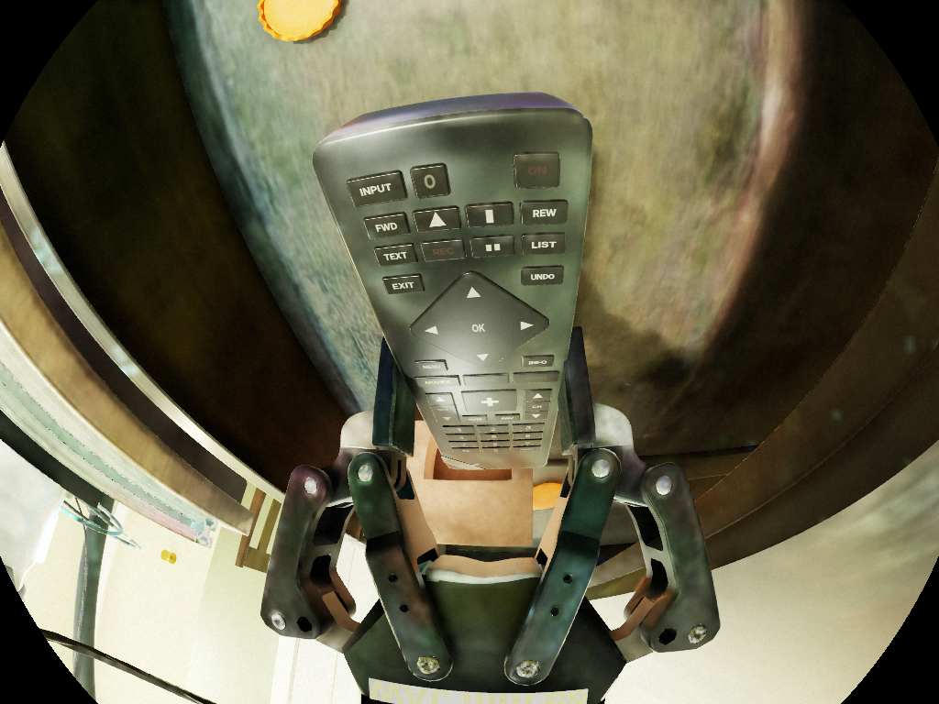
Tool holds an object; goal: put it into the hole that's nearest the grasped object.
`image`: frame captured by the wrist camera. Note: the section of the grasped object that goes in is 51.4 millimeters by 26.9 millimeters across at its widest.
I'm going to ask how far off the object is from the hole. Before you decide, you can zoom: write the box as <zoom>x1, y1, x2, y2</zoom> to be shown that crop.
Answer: <zoom>210, 100, 780, 670</zoom>
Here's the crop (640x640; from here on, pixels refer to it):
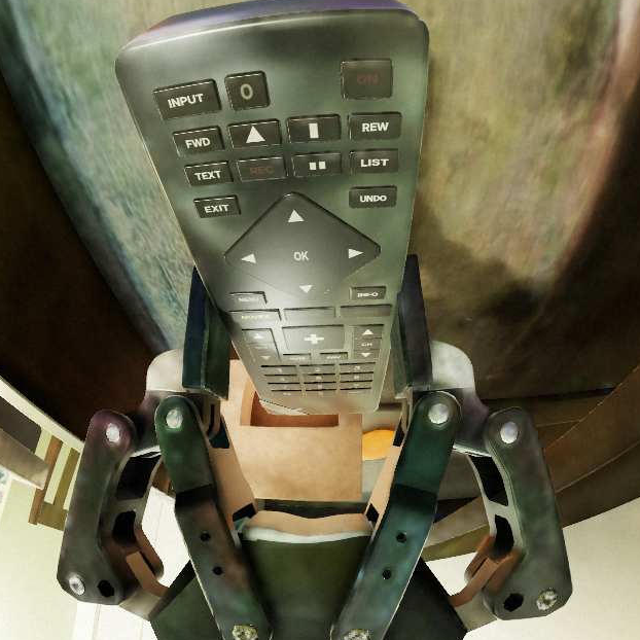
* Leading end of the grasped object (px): (322, 389)
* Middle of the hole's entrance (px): (289, 401)
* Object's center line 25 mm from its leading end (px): (319, 367)
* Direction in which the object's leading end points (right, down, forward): [0.12, 0.61, 0.78]

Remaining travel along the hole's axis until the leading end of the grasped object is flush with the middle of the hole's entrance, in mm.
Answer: Can't tell exactly when looking along the axis: about 21 to 44 mm. A look from the side would help.
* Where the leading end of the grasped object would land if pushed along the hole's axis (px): (323, 396)
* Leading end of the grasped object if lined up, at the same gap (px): (283, 394)

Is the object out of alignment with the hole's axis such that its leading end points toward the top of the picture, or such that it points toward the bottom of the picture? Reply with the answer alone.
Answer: Down

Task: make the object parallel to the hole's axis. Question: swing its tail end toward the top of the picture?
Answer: No

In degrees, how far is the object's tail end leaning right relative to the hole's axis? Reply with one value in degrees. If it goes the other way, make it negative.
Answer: -1

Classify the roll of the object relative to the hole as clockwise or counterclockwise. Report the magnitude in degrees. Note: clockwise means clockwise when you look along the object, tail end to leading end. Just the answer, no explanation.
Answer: 1° counterclockwise

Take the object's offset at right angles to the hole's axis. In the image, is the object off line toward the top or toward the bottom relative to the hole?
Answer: Toward the top

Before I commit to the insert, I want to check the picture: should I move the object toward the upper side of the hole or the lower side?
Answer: Move it toward the lower side in the picture.
